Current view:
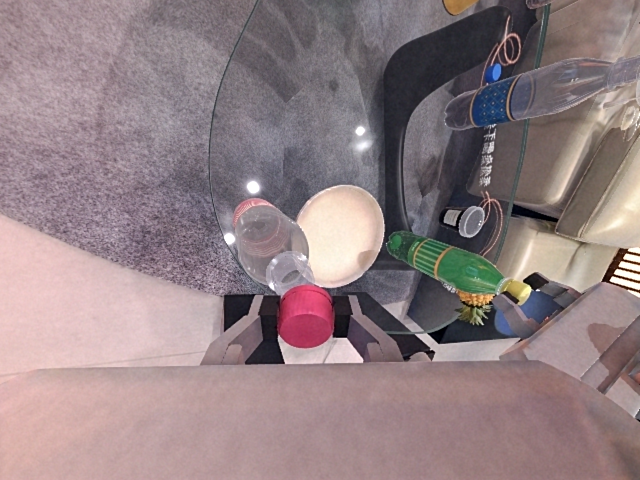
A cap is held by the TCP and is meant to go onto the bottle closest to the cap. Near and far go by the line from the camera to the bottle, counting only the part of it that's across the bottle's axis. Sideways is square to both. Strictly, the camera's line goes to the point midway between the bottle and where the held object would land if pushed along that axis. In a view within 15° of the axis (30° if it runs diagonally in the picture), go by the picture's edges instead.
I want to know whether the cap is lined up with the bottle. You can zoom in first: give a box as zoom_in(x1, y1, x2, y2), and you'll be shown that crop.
zoom_in(260, 240, 360, 340)
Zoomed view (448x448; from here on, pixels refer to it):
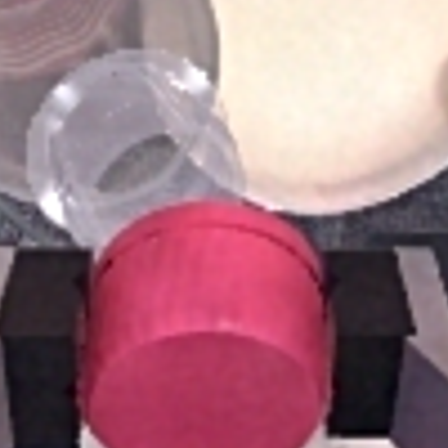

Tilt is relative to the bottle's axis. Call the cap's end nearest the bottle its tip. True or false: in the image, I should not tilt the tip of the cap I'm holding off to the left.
False

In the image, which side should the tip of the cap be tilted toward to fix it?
Left

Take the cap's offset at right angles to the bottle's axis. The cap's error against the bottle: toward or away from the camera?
Away

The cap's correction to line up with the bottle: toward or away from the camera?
Toward
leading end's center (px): (207, 289)
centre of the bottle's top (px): (164, 201)
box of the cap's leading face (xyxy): [92, 200, 320, 368]
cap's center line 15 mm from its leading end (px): (206, 382)
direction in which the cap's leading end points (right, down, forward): [-0.05, -0.47, 0.88]
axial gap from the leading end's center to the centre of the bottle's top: 11.3 mm
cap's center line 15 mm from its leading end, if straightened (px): (250, 360)
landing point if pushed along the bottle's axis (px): (181, 245)
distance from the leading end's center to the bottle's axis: 8.3 mm
